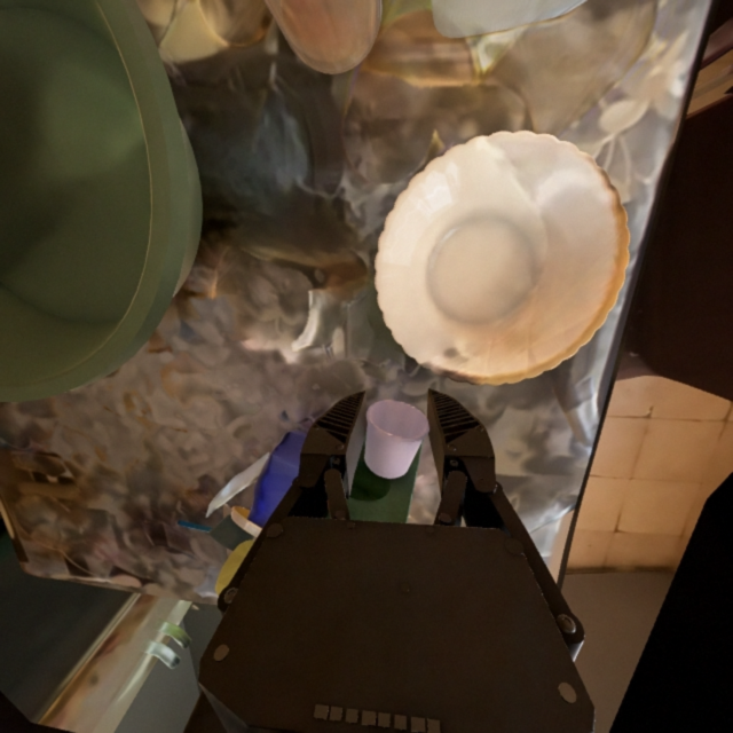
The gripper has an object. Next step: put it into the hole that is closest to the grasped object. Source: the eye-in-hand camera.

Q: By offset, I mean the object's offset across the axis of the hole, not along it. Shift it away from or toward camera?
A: Toward

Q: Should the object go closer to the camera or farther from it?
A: Closer

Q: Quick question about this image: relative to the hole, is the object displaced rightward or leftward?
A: It's displaced rightward.

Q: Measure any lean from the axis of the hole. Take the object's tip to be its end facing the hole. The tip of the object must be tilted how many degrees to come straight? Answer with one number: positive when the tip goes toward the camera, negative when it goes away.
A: +8°
